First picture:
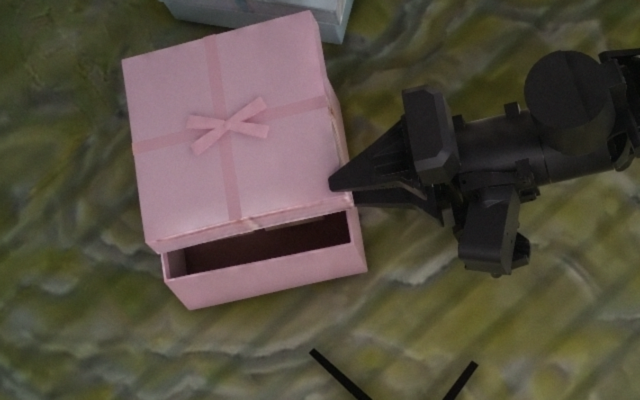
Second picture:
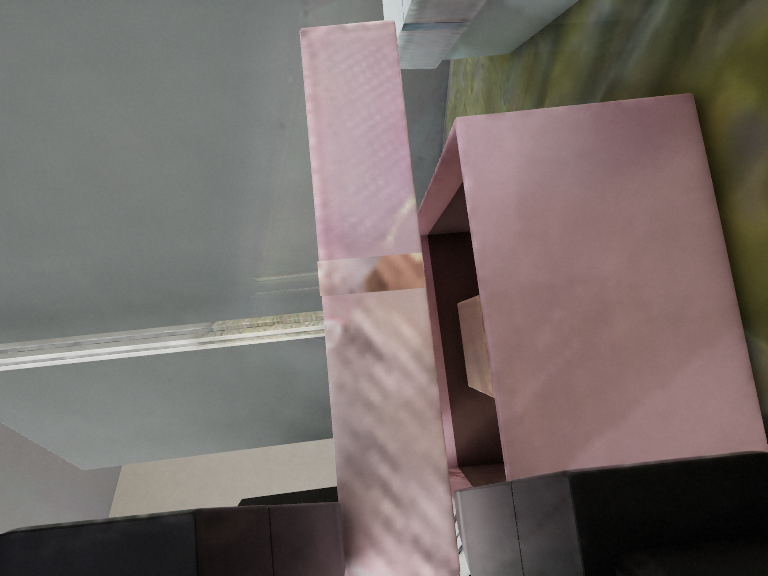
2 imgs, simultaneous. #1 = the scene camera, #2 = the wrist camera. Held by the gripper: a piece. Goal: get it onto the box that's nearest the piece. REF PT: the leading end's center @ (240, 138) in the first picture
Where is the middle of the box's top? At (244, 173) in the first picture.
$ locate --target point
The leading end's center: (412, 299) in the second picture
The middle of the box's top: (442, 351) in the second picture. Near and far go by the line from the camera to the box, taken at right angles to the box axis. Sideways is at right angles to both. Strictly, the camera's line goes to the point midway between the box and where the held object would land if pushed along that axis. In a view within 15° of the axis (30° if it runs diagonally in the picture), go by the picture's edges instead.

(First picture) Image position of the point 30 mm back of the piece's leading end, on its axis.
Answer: (229, 124)
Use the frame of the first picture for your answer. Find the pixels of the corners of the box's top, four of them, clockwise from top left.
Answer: (138, 105), (324, 65), (354, 244), (162, 283)
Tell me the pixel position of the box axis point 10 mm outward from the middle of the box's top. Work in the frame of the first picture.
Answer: (241, 169)
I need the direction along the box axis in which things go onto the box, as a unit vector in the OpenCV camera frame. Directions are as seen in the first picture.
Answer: [0.16, 0.31, 0.94]
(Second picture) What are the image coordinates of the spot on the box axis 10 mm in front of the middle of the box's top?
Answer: (420, 354)
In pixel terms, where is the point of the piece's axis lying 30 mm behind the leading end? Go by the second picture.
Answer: (346, 306)
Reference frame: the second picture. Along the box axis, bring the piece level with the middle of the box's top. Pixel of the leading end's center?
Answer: (436, 296)
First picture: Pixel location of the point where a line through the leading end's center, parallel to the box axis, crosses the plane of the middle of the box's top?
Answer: (243, 143)
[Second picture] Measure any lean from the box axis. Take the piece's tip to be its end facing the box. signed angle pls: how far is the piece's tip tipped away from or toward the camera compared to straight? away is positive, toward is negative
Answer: -4°
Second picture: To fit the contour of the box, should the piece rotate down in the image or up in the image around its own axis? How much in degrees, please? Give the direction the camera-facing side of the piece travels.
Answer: down, 1 deg
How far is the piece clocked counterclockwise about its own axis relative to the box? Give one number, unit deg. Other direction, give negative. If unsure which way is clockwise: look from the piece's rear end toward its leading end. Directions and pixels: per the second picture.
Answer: 1
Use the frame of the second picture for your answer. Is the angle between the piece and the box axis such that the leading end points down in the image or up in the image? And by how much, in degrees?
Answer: down, 1 deg
